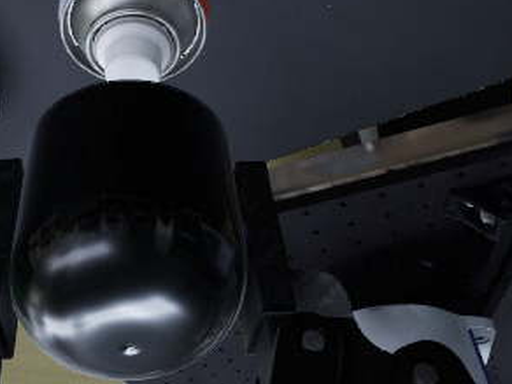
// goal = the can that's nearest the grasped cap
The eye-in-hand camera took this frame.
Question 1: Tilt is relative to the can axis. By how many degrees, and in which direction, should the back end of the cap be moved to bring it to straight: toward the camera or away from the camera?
6°, away from the camera

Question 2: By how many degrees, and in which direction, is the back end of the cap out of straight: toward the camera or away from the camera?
6°, toward the camera

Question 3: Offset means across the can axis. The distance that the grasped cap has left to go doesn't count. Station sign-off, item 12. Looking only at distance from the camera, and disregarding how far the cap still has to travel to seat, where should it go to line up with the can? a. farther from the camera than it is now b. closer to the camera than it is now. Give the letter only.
a

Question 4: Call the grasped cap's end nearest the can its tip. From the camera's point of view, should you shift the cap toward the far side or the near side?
The far side
